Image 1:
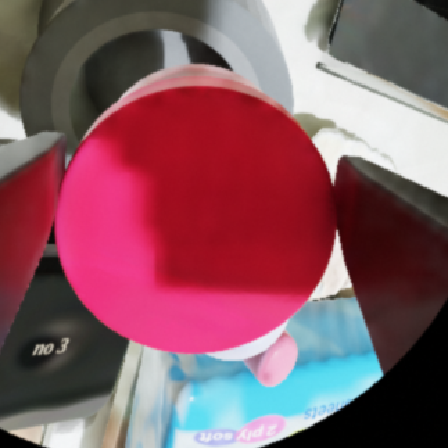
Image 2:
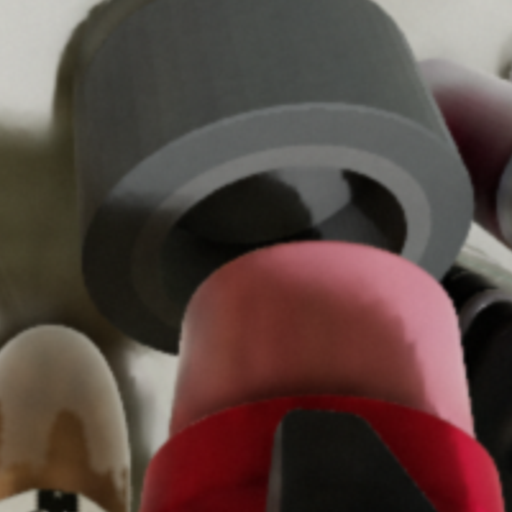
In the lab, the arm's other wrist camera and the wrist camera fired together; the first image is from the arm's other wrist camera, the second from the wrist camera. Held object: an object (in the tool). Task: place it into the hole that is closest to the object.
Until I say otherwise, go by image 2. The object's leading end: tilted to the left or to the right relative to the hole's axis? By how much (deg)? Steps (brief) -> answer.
Leading end at [320, 330]
10 mm back along its center line: [320, 376]
If it were straight, that would be at [332, 377]
The difference has a component of 11.5 px to the left
At about 5.77 px/mm, that's 11.5 / 5.77 = 2.0 mm
Its back end leans asin(2.0 / 10) = 12° that way, so its leading end points to the right
So: Right, 12°

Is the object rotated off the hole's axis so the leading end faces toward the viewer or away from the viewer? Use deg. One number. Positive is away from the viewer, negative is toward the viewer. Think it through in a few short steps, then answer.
Leading end at [320, 330]
10 mm back along its center line: [320, 376]
If it were straight, that would be at [332, 377]
The difference has a component of 3.1 px toward the viewer
At about 2.87 px/mm, that's 3.1 / 2.87 = 1.1 mm
Its back end leans asin(1.1 / 10) = 6° that way, so its leading end points away from the viewer
So: 6

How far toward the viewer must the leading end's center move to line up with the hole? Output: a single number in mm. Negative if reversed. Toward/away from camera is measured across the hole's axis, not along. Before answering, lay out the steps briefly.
Image 2: leading end at [320, 330], hole at [285, 255]
Image 1: leading end at [194, 155], hole at [157, 112]
Let g be the gap along the axis, d the offset away from image 2's camera, and s the offset to the right in image 2
s ≈ 3.0 mm
In image 2 it looks 14.6 mm out along the axis: 0.79 g + 0.61 d - 0.01 s = 14.6
In image 1 it looks 11.2 mm across the axis (right is positive): -0.87 d + 0.5 s = 11.2
Solving: g = 27.1 mm, d = -11.1 mm
So: -11.1
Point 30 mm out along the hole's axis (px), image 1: [149, 165]
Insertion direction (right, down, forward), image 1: [-0.03, -0.38, 0.92]
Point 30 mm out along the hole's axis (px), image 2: [315, 378]
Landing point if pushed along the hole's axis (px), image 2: [290, 219]
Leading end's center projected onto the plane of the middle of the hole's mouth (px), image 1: [195, 109]
